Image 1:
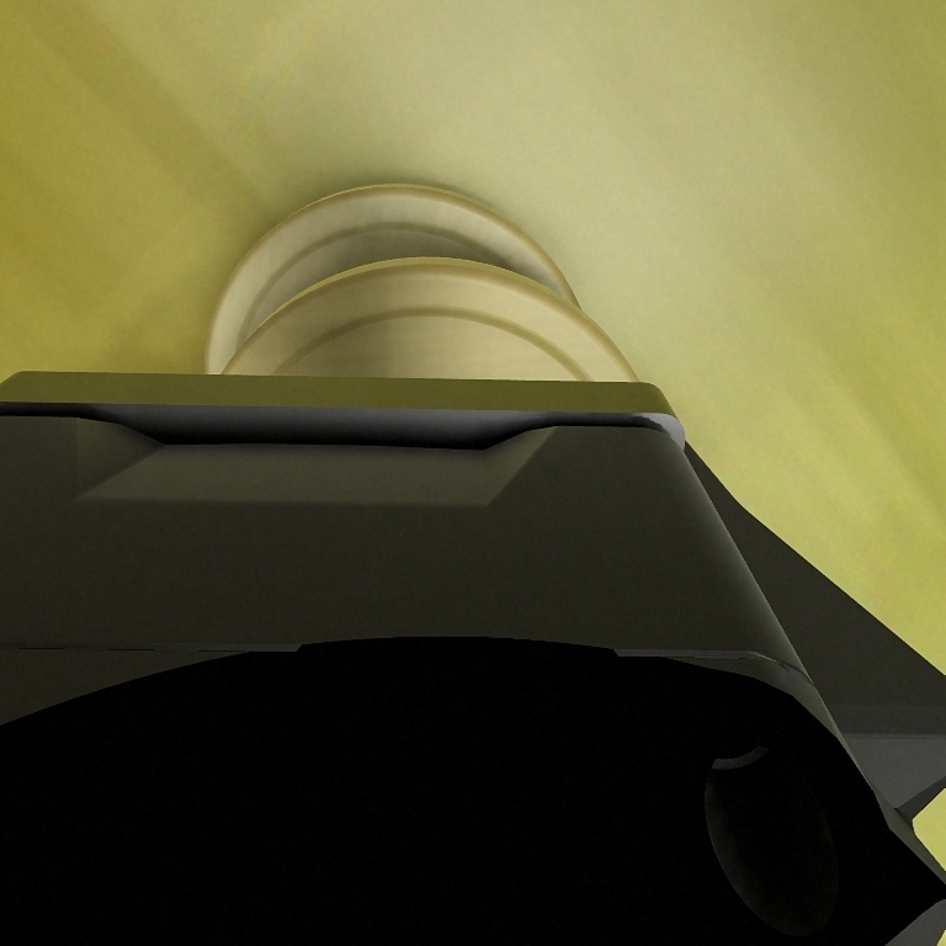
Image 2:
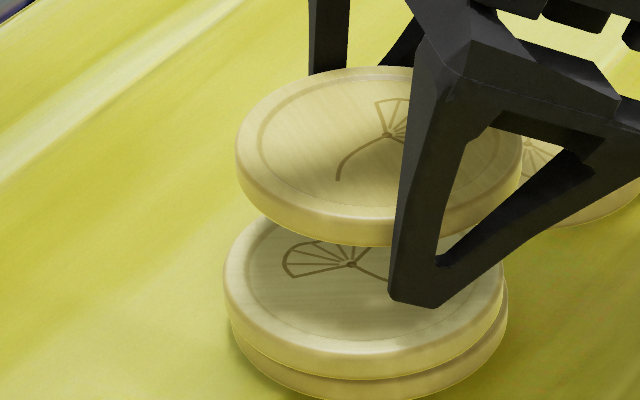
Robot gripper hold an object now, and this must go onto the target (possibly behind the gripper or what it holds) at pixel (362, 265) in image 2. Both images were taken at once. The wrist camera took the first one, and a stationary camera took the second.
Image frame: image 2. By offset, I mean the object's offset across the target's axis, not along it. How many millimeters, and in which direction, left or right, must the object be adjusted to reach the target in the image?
4.7 mm, left
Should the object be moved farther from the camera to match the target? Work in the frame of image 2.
No
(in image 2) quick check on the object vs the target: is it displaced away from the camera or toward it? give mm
away from the camera, 9.2 mm
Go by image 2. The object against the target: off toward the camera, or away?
away
